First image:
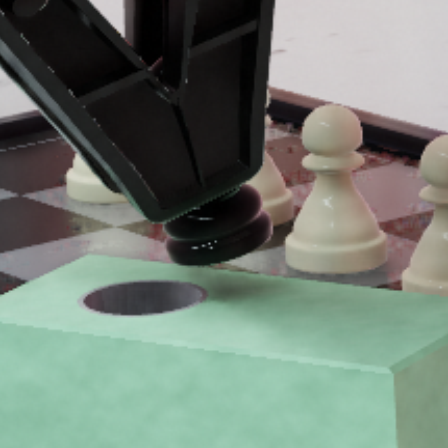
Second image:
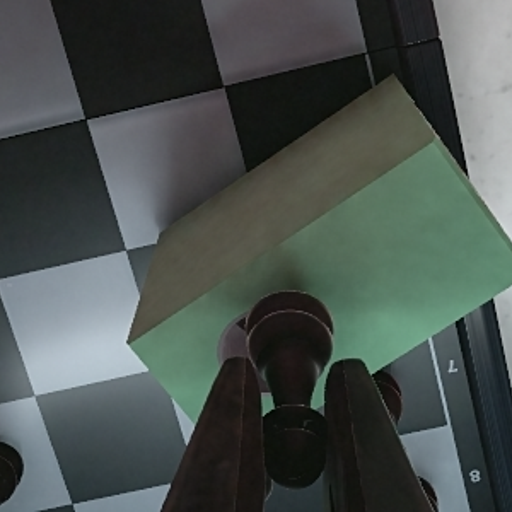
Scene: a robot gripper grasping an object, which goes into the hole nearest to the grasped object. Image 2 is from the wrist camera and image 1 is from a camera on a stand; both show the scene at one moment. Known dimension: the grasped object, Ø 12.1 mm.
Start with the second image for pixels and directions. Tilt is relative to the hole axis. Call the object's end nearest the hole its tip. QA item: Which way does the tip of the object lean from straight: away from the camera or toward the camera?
The tip leans 12° toward the camera.
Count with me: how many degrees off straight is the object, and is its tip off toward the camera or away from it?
12 degrees, toward the camera.
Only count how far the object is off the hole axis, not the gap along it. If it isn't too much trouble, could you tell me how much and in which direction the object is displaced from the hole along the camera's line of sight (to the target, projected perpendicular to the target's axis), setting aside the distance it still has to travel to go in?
9 mm toward the camera
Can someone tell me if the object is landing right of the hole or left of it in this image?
It's landing right of it.
